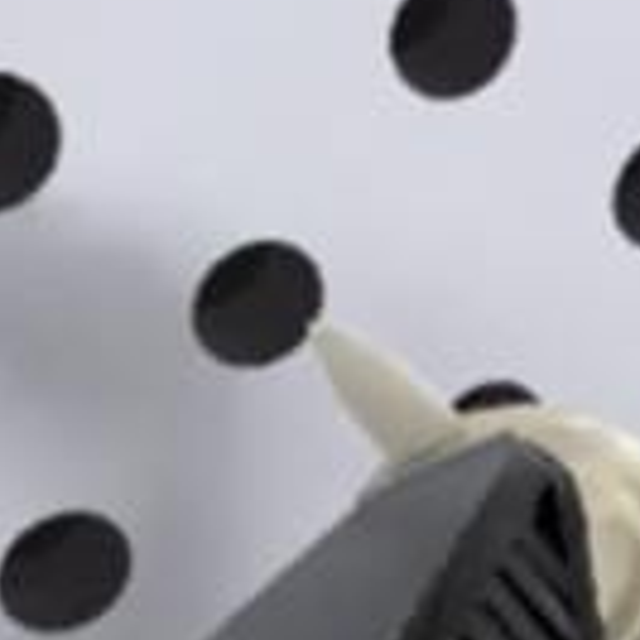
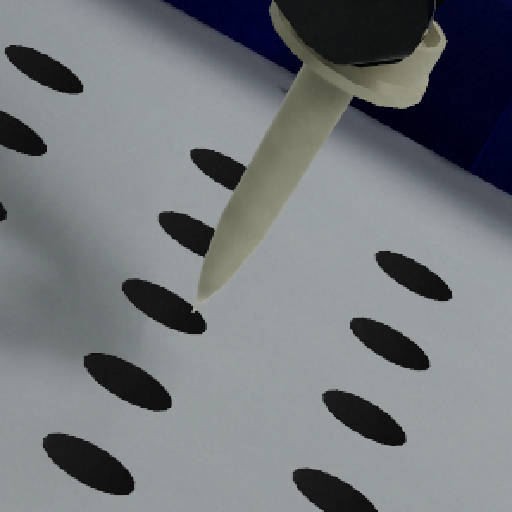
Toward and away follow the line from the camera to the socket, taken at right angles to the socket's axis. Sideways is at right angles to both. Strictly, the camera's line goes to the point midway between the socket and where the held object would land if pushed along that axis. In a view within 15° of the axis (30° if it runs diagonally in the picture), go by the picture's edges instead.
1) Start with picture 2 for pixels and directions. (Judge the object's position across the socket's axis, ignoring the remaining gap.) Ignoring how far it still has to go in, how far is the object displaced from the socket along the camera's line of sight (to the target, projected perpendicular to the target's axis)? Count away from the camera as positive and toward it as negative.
+1.8 mm
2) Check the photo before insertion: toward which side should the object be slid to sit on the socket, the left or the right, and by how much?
The left, 2.3 mm
